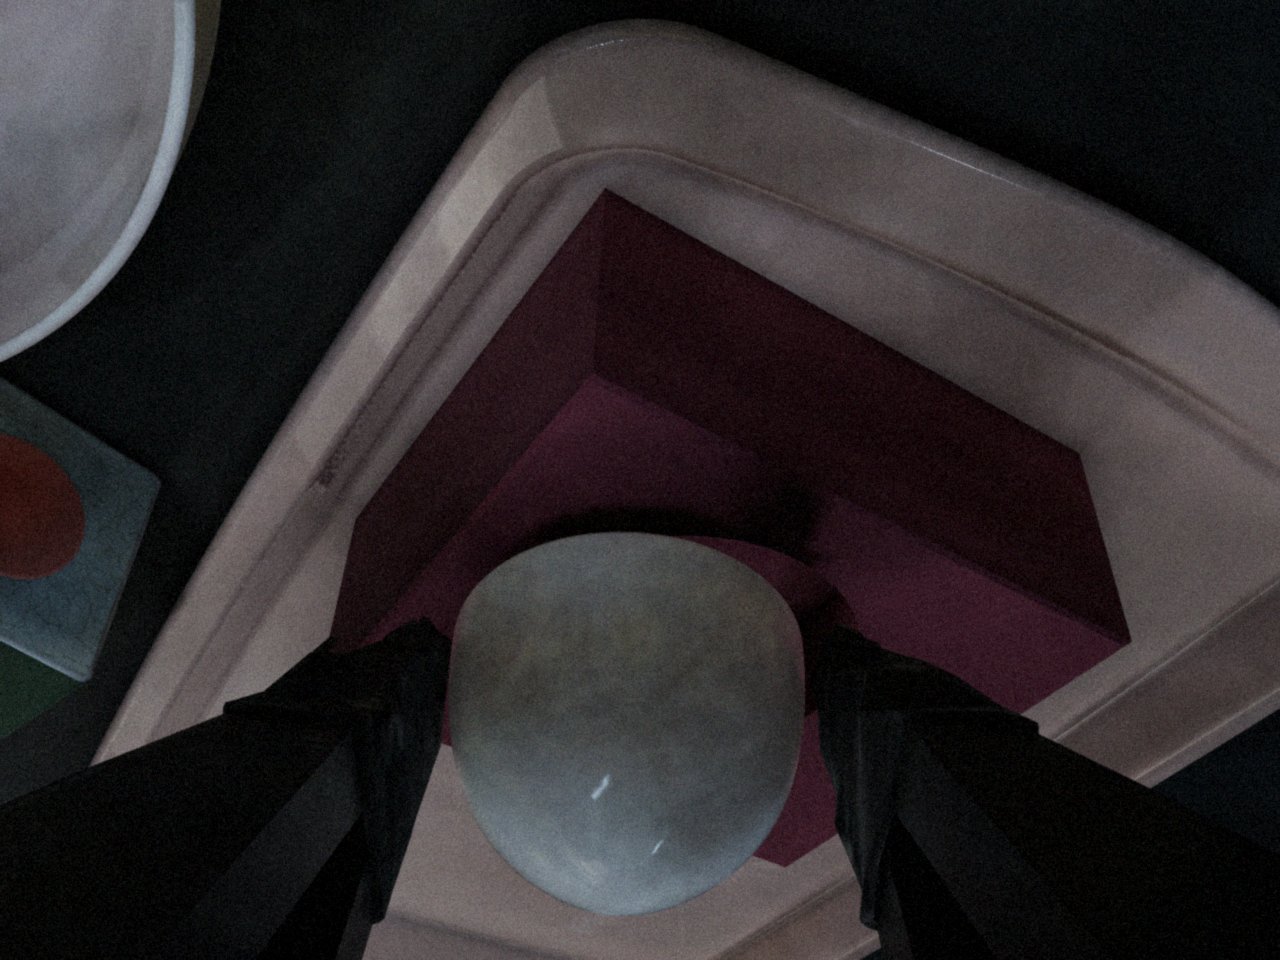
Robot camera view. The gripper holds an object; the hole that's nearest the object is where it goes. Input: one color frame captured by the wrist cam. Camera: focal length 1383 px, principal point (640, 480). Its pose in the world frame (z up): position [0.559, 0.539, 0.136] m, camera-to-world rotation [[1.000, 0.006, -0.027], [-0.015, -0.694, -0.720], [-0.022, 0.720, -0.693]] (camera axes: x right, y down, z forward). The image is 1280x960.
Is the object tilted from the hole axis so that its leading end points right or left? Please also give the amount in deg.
0°

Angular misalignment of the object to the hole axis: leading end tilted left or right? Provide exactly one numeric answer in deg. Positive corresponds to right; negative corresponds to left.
0

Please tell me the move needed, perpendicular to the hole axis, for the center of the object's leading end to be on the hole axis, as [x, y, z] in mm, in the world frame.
[6.9, -10.9, 0.0]

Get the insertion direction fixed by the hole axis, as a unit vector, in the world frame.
[0.00, 0.00, -1.00]

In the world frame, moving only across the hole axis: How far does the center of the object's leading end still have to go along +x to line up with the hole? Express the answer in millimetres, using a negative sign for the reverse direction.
7

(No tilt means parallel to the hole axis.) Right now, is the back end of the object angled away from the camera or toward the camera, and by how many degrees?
Toward the camera, 2 degrees

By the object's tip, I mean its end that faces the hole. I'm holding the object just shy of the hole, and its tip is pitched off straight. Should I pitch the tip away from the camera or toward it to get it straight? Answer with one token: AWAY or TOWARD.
TOWARD

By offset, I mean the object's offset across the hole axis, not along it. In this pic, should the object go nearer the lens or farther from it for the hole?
Farther

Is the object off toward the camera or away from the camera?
toward the camera
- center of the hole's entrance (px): (687, 649)
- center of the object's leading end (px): (626, 645)
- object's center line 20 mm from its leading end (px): (621, 800)
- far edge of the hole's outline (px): (684, 744)
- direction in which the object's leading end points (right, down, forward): [0.02, -0.69, 0.72]
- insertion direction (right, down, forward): [0.02, -0.72, 0.69]
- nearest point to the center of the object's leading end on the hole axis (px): (688, 702)
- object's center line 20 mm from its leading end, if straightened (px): (621, 805)
